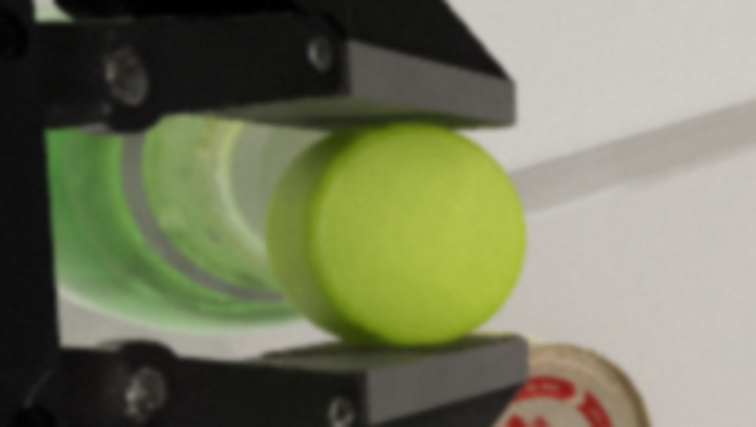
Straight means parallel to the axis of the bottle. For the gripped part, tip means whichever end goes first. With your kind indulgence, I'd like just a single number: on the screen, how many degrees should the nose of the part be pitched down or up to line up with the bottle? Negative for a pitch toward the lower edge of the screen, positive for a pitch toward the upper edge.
+5.8°
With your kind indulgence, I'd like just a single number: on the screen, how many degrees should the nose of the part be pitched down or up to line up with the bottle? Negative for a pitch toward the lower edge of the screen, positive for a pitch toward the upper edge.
+5.8°
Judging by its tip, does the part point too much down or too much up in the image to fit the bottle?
down
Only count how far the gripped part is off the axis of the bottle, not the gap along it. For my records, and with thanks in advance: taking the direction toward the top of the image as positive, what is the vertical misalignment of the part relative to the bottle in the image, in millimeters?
-7.3 mm
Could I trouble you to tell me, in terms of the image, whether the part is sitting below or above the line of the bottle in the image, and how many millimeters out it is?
Below, 7.3 mm
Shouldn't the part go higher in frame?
Yes
